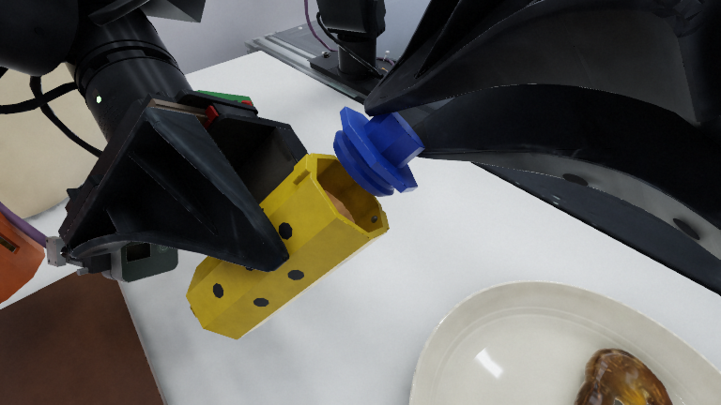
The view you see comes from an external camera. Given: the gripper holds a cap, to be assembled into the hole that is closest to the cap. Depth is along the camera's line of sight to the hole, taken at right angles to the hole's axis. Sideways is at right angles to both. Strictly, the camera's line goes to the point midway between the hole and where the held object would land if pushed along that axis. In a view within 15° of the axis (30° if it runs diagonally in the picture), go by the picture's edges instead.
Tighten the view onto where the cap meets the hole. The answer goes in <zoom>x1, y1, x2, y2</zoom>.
<zoom>270, 100, 440, 270</zoom>
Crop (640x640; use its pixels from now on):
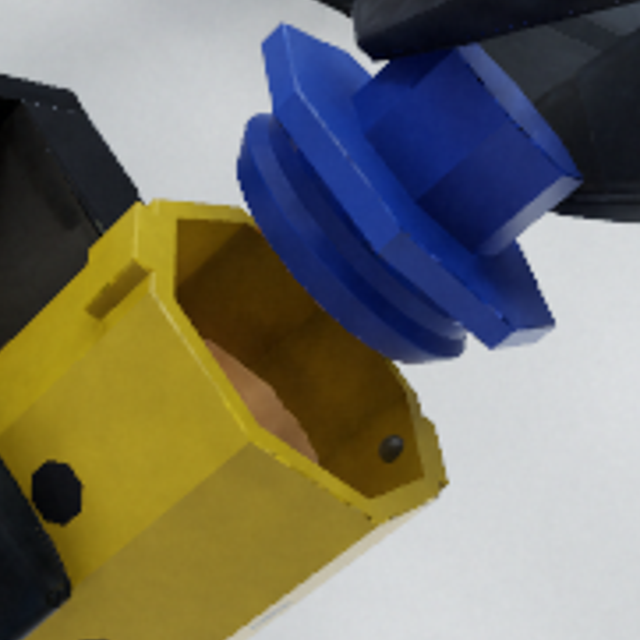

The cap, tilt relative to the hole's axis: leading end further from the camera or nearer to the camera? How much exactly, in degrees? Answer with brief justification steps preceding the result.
If it were straight, the cap would be seen about 71° from end-on
It's seen about 73° from end-on
Its rear end leans 73 - 71 = 2° further from the camera, so its leading end points nearer to the camera
Answer: 2° nearer

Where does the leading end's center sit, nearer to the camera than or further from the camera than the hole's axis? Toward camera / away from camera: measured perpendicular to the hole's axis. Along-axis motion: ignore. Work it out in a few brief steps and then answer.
Leading end at (335, 256), hole at (303, 351)
Gap along the axis ≈ 6.9 mm
Pushed straight in, it lands at (297, 290)
Its miss has a component of 35.1 px further from the camera
Scale that way ≈ 3.1 px/mm
Offset = 35.1 / 3.1 = 11.3 mm
Answer: further

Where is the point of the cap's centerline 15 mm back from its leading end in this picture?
(424, 177)

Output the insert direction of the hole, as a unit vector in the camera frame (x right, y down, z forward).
[-0.71, 0.59, 0.39]

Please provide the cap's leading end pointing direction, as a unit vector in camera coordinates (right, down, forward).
[-0.72, 0.60, 0.36]

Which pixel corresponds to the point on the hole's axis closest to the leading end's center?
(344, 316)

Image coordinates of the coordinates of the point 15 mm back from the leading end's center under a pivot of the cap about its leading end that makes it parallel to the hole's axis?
(423, 178)
